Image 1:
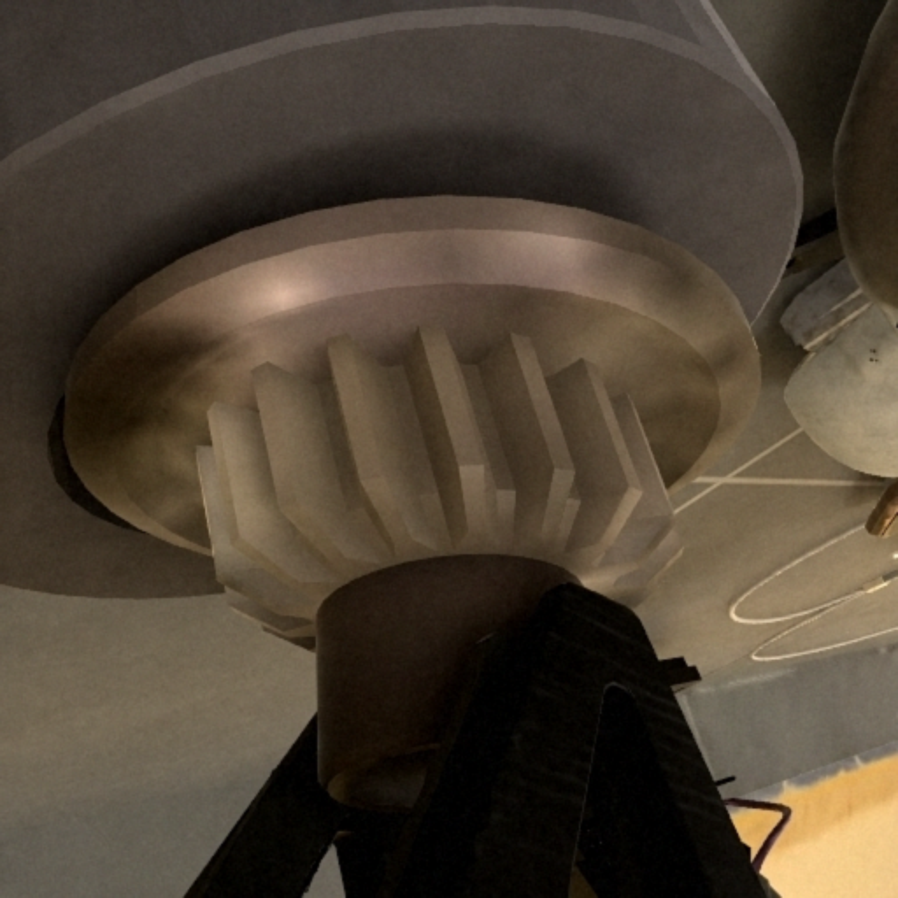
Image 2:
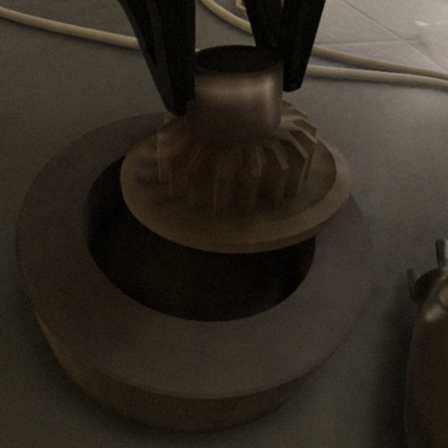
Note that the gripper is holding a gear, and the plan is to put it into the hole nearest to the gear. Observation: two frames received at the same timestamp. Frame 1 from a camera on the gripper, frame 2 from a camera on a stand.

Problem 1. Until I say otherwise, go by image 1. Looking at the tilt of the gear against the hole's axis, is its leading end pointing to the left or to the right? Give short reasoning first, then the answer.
Leading end at (417, 408)
30 mm back along its center line: (443, 639)
If it were straight, that would be at (498, 632)
The difference has a component of 54.6 px to the left
At about 8.99 px/mm, that's 54.6 / 8.99 = 6.1 mm
Its rear end leans asin(6.1 / 30) = 12° that way, so its leading end points to the right
So: right
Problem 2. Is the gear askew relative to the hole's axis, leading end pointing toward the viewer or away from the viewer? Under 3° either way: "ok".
away
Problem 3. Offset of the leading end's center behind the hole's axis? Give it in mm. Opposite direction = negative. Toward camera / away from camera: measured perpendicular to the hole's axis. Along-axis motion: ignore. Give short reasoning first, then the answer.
Image 1: leading end at (417, 408), hole at (366, 407)
Image 2: leading end at (234, 177), hole at (200, 216)
Let g be the gap along the axis, d the offset away from image 1's camera, and s the offset to the right in image 1
s ≈ 6.4 mm
In image 1 it looks 2.1 mm out along the axis: 0.88 g + 0.47 d - 0.01 s = 2.1
In image 2 it looks 15.5 mm out along the axis: 0.66 g - 0.73 d - 0.2 s = 15.5
Solving: g = 9.9 mm, d = -14.0 mm
So: -14.0
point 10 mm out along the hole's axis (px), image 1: (387, 468)
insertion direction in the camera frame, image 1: [-0.32, -0.86, 0.41]
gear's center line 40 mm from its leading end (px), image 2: (232, 72)
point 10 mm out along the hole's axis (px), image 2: (203, 197)
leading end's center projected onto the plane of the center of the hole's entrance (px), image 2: (230, 196)
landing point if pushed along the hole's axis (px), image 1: (393, 344)
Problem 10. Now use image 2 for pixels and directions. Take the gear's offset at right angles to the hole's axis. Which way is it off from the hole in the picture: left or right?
Right
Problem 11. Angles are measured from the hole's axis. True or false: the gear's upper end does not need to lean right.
false
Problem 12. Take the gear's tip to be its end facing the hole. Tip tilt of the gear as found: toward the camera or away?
As found, the tip is tilted 7° toward the camera.
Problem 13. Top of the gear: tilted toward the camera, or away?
Away
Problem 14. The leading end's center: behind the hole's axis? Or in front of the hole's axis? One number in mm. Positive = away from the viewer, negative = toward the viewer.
12.3
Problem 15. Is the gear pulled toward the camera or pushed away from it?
pushed
